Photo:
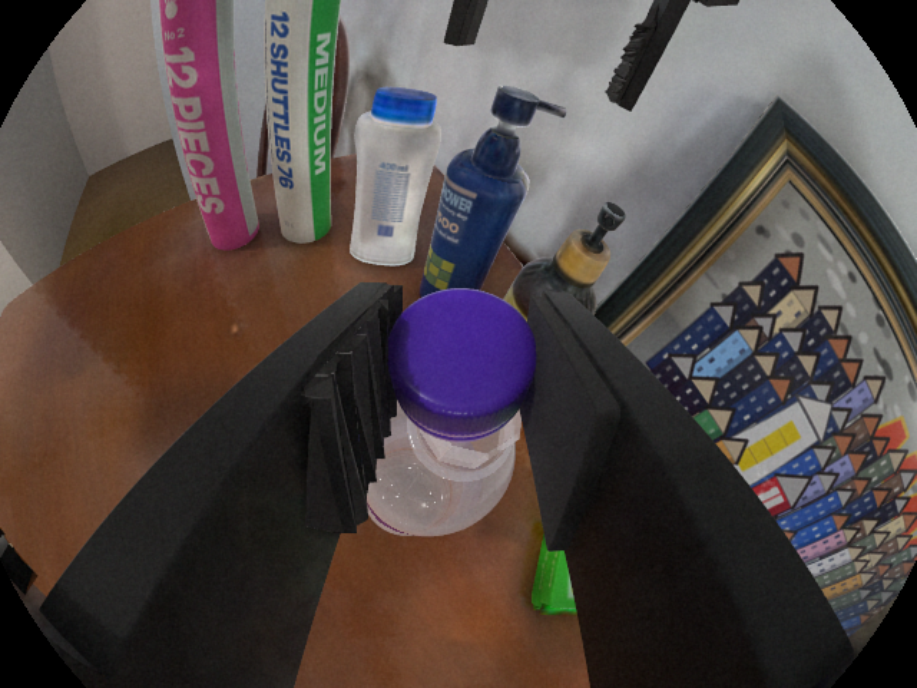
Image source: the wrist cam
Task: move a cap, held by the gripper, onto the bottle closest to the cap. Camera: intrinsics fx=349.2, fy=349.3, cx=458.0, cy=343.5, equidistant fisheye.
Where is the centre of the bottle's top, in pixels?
(476,409)

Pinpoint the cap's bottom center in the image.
(459,381)

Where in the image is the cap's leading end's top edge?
(459,328)

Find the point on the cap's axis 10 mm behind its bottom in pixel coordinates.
(461,359)

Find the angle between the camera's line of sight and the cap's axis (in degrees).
27

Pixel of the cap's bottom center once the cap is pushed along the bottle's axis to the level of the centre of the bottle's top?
(456,387)

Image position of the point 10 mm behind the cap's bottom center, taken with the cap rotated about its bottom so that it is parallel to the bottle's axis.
(471,361)

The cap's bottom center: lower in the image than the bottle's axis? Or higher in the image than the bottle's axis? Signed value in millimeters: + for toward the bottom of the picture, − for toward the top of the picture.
-5.1

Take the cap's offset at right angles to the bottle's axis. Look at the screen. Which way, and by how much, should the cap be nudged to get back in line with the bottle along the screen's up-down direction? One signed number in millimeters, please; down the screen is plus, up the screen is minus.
+5.1 mm

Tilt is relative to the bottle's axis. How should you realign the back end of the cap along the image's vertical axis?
Tilt it down

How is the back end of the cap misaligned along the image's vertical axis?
Tilted up

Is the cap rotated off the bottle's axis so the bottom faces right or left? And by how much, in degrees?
11° right

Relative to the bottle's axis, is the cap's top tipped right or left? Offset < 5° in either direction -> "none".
left
